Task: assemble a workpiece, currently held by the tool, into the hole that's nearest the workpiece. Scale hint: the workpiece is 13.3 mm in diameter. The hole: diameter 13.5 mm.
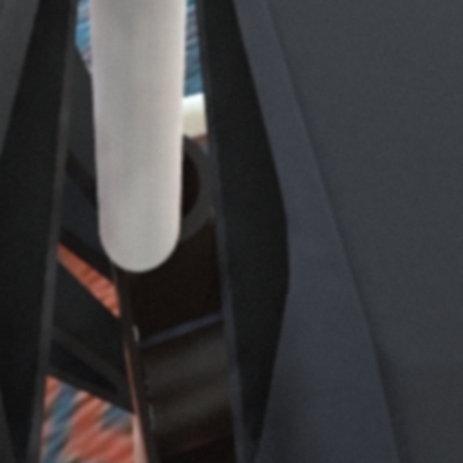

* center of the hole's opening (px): (162, 183)
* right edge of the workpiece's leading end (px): (179, 223)
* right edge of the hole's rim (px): (200, 182)
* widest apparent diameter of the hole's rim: 82 px
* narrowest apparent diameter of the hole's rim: 74 px
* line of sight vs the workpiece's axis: 25.7°
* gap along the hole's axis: 6.4 mm
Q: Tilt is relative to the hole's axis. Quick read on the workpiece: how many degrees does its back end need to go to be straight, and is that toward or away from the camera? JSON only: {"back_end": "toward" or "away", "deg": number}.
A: {"back_end": "toward", "deg": 1.6}
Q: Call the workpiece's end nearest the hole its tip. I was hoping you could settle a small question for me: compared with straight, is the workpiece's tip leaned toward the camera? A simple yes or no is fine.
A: Yes
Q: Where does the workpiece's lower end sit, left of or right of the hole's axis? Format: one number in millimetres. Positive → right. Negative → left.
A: -4.1
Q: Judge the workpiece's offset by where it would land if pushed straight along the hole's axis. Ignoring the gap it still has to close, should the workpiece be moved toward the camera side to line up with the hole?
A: No
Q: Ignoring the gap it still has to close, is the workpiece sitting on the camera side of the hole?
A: Yes
